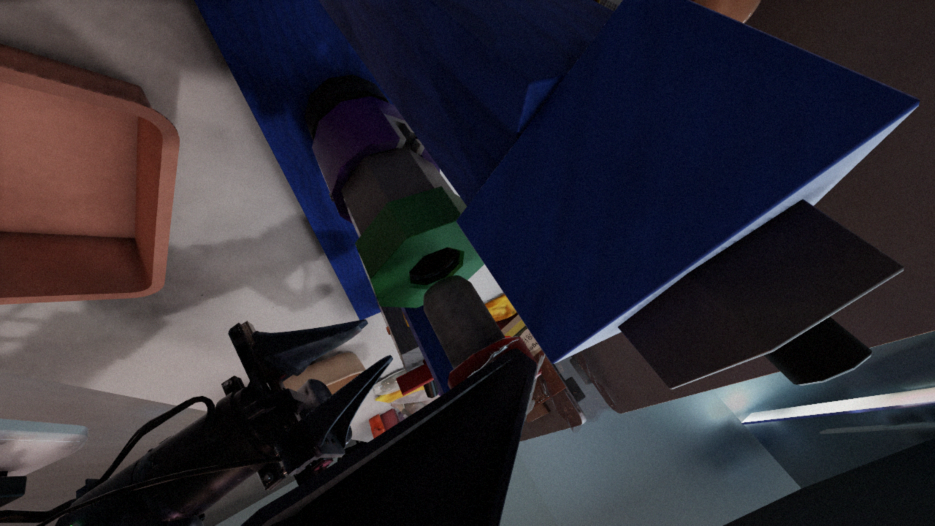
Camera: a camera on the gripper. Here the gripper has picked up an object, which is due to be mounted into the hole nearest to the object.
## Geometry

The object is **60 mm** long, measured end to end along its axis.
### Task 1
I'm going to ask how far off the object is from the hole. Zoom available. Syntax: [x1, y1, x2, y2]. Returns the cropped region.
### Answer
[380, 200, 550, 370]
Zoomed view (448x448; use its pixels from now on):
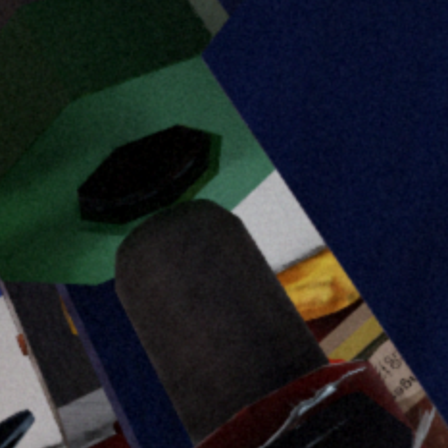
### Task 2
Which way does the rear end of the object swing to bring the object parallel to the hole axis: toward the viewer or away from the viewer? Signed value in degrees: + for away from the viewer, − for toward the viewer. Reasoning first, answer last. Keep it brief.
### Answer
If it were straight, the object would be seen about 65° from end-on
It's seen about 65° from end-on
Its rear end leans 65 - 65 = 0°
So: 0
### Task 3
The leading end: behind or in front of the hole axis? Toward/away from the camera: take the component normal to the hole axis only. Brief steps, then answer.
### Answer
Leading end at (167, 235), hole at (149, 181)
Gap along the axis ≈ 12.7 mm
Pushed straight in, it lands at (137, 181)
Its miss has a component of 6.4 px toward the viewer
Scale that way ≈ 2.67 px/mm
Offset = 6.4 / 2.67 = 2.4 mm
So: in front
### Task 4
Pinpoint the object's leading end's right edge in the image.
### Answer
(221, 204)
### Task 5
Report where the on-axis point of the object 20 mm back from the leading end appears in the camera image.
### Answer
(221, 331)
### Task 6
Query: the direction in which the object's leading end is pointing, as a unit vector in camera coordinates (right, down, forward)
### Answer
[-0.48, -0.75, 0.45]
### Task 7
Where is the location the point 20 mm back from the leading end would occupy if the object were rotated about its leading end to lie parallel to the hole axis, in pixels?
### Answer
(221, 331)
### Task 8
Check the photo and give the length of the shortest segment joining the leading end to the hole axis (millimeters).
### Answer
3.1
